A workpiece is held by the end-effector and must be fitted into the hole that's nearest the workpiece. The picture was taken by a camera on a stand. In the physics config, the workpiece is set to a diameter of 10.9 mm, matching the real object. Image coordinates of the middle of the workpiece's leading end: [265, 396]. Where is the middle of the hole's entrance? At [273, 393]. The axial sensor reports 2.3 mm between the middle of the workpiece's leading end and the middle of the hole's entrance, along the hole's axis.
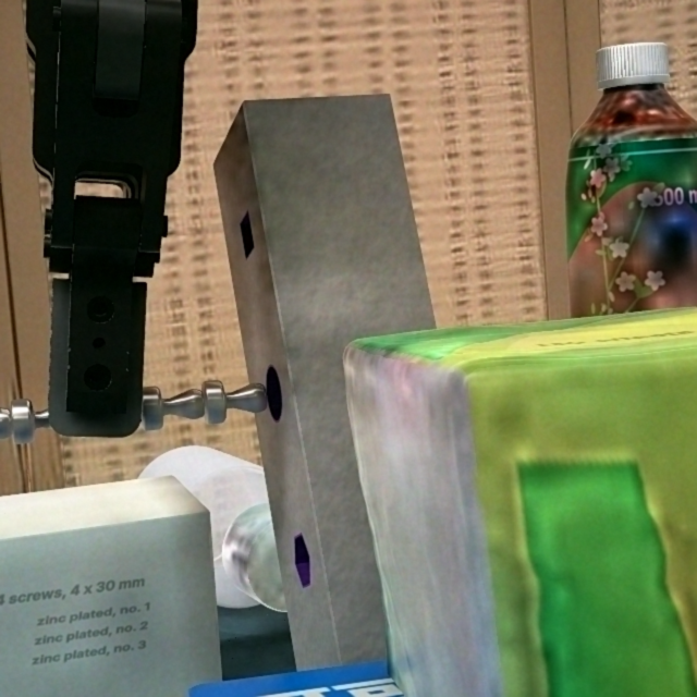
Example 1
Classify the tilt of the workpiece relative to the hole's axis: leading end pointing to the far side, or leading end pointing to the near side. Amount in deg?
6° to the near side
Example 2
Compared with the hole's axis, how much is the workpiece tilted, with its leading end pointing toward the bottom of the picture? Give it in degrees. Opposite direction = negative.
1
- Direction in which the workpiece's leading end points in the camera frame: [0.97, -0.09, 0.20]
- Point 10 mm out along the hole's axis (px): [235, 397]
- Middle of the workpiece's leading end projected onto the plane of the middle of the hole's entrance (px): [274, 395]
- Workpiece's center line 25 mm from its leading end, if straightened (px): [168, 407]
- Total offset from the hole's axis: 0.7 mm
